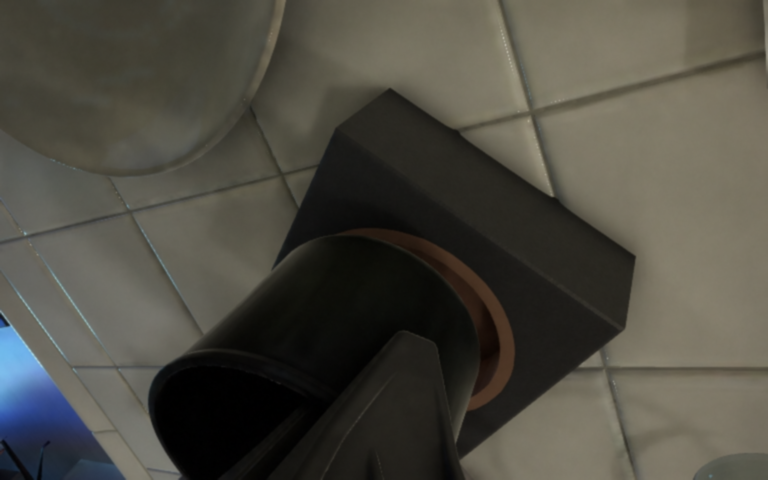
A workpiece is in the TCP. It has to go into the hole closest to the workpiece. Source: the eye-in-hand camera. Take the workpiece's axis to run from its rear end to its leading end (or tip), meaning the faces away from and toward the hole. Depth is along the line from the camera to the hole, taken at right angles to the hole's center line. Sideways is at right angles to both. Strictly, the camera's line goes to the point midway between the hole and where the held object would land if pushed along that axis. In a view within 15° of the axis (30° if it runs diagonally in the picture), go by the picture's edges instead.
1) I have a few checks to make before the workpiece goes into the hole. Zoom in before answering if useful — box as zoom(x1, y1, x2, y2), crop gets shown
zoom(190, 50, 600, 460)
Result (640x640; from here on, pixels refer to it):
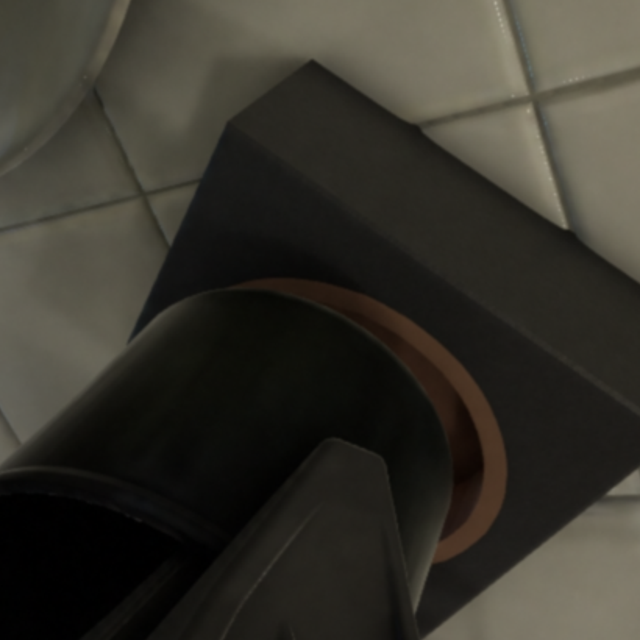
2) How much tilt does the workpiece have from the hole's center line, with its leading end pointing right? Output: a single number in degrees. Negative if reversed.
-1
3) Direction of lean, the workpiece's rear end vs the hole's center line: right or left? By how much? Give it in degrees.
1° right
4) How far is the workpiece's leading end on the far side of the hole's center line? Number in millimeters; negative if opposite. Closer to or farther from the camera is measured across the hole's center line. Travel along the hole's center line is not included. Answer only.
-14
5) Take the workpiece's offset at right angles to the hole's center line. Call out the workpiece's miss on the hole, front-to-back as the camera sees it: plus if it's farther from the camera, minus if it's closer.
-14 mm
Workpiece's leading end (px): (291, 425)
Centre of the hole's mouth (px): (326, 435)
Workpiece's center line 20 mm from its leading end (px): (249, 490)
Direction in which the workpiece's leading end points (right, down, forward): [0.39, -0.51, 0.76]
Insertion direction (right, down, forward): [0.41, -0.50, 0.76]
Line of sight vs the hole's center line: 47°
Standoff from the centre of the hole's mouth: 16 mm
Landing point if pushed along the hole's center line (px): (322, 381)
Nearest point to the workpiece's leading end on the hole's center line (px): (297, 481)
